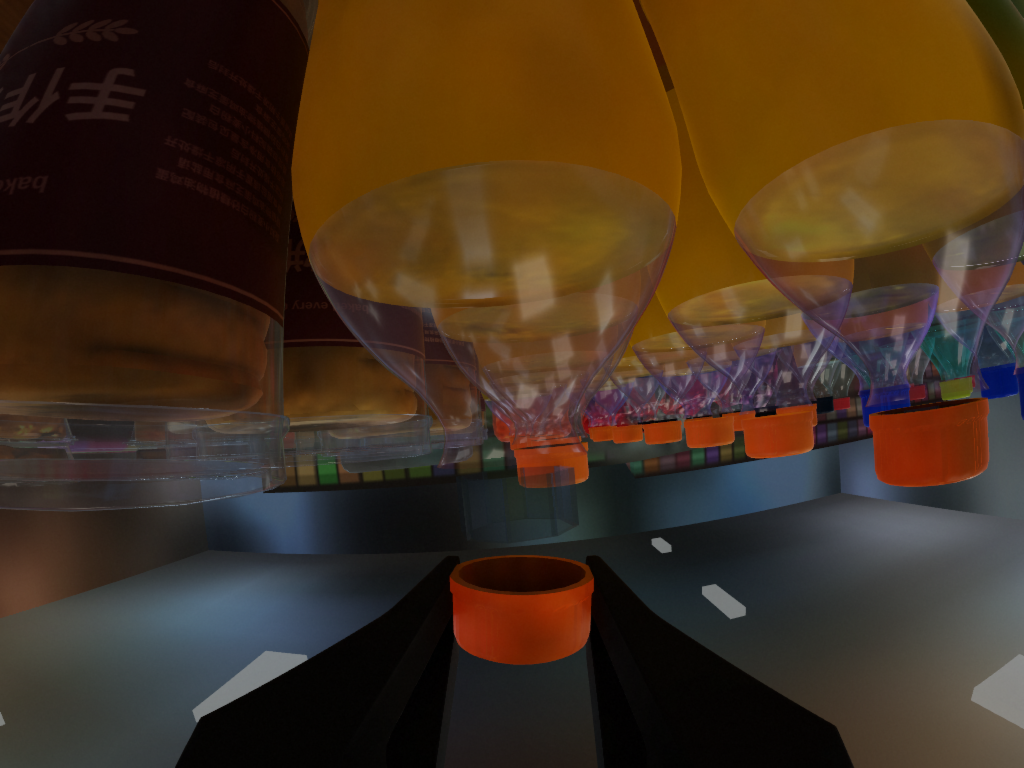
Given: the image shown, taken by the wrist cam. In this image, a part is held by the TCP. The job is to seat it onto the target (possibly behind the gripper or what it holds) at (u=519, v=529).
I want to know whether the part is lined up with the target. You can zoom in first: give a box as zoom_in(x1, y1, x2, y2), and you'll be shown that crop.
zoom_in(410, 480, 650, 720)
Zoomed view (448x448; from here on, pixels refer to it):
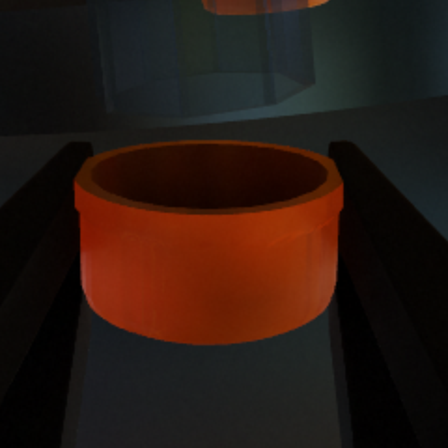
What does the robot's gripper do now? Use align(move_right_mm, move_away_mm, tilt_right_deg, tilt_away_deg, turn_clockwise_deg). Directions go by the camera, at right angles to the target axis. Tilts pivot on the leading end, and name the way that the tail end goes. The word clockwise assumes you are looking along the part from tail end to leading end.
align(0.2, 2.5, 5, 1, 0)
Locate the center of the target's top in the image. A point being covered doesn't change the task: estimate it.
[203, 91]
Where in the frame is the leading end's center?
[209, 172]
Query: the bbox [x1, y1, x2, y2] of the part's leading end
[73, 140, 345, 215]
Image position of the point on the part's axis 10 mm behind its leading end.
[208, 250]
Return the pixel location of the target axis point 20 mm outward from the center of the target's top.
[218, 247]
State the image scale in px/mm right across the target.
8.5
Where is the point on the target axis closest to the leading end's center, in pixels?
[210, 166]
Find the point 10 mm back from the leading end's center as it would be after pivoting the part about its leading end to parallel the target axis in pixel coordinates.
[216, 249]
